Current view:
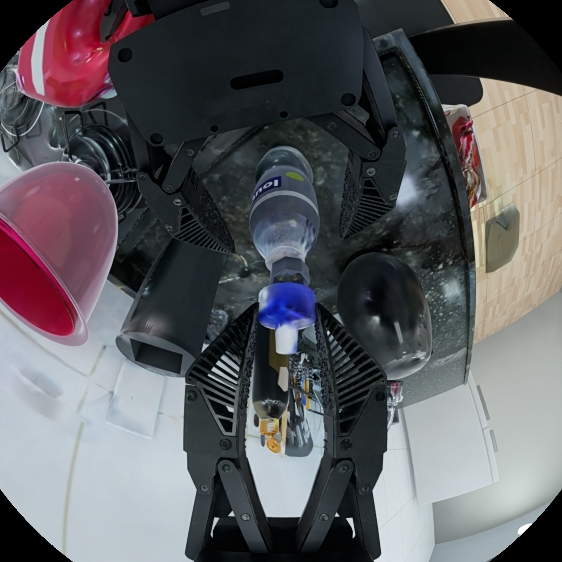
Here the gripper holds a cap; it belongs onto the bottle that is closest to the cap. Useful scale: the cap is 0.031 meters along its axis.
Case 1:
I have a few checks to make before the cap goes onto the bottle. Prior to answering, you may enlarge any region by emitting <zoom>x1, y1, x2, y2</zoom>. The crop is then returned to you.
<zoom>210, 220, 360, 370</zoom>
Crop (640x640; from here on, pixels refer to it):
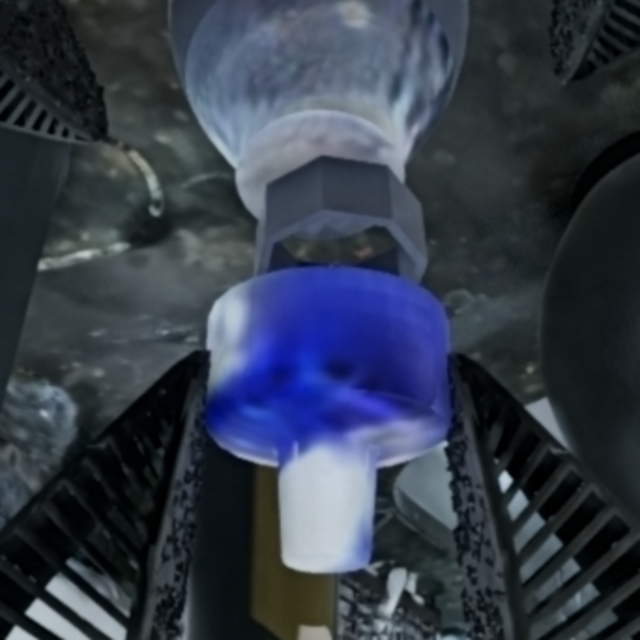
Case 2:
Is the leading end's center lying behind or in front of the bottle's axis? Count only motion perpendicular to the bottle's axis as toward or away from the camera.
In front
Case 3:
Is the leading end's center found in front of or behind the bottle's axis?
In front
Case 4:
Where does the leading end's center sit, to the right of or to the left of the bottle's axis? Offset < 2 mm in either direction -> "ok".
ok
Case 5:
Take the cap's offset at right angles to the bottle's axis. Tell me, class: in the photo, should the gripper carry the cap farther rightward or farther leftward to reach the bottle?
It should carry it farther rightward.
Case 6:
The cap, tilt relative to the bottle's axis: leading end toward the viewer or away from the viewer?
Toward
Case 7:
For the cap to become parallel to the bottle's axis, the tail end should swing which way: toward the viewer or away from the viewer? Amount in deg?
16 degrees toward
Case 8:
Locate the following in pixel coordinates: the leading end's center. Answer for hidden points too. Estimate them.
[328, 322]
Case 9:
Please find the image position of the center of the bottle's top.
[339, 274]
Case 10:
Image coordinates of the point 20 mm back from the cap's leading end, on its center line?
[327, 474]
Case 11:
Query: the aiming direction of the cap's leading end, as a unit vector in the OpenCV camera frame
[0.02, -0.87, 0.50]
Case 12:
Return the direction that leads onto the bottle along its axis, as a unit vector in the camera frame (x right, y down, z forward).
[0.01, -0.70, 0.72]
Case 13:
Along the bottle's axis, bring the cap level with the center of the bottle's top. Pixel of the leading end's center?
[327, 243]
